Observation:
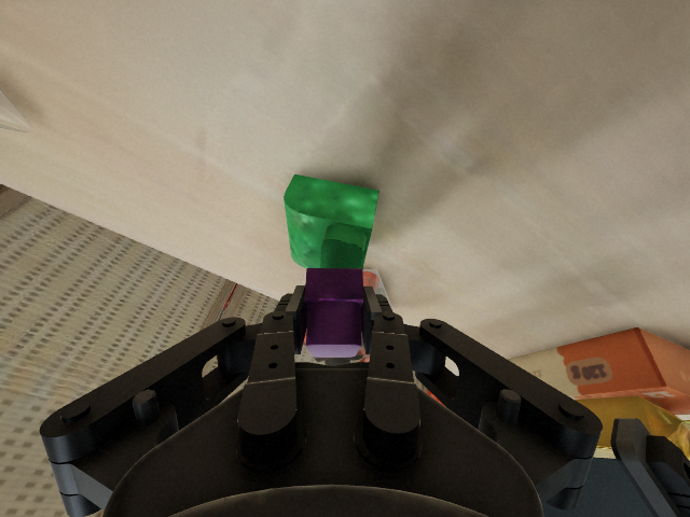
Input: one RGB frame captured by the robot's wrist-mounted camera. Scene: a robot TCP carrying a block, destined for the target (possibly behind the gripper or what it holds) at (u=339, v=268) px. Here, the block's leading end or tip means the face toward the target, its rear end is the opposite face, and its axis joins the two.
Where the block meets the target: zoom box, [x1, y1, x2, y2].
[260, 210, 430, 380]
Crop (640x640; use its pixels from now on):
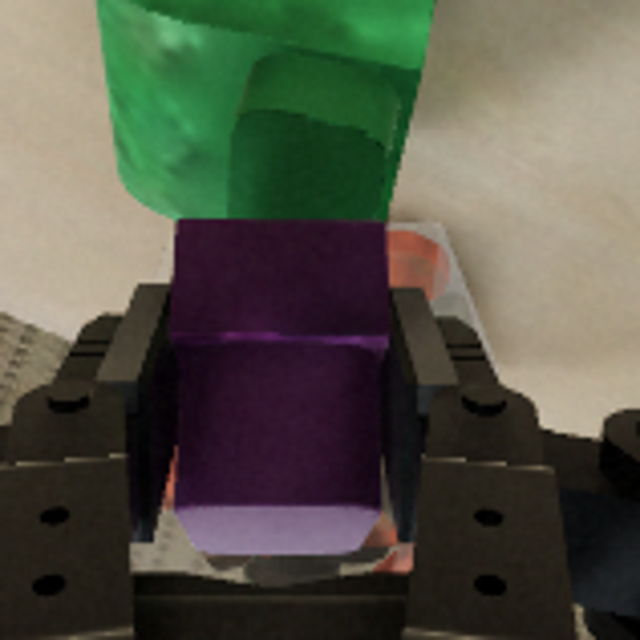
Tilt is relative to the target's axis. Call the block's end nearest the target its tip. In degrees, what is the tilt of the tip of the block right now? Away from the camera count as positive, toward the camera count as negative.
-10°
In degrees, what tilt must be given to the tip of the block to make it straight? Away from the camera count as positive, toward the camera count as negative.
+10°
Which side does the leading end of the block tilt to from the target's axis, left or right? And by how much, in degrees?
Left, 13°
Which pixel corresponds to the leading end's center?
(280, 293)
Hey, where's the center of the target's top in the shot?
(299, 220)
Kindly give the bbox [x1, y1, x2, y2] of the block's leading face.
[174, 217, 387, 347]
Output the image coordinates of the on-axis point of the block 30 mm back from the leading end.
(278, 473)
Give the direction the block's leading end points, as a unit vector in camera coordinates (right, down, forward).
[-0.01, -0.90, 0.44]
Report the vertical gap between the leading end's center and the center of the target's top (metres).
0.0174 m
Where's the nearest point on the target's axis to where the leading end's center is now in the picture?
(279, 301)
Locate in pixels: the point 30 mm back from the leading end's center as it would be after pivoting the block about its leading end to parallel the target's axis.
(238, 458)
